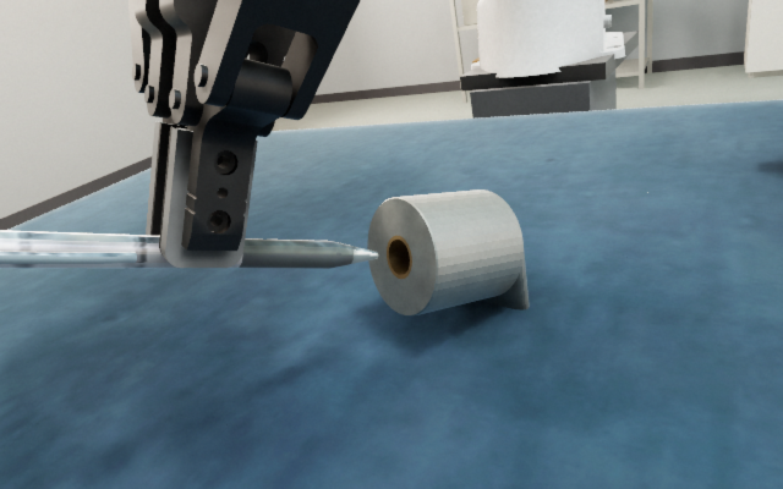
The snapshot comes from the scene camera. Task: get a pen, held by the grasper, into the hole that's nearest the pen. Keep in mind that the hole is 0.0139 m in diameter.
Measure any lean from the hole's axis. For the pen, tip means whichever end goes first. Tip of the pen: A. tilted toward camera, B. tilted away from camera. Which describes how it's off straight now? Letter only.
B
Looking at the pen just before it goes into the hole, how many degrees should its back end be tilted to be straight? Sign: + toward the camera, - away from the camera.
-5°
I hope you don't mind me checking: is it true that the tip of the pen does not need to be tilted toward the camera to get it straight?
No
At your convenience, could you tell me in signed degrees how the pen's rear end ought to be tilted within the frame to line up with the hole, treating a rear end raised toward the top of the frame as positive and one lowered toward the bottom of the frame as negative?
-8°
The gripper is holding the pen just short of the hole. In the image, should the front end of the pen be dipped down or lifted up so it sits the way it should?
up
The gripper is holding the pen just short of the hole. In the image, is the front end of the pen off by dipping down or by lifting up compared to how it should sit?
down
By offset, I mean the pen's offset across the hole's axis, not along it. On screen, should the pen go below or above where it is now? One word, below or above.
below
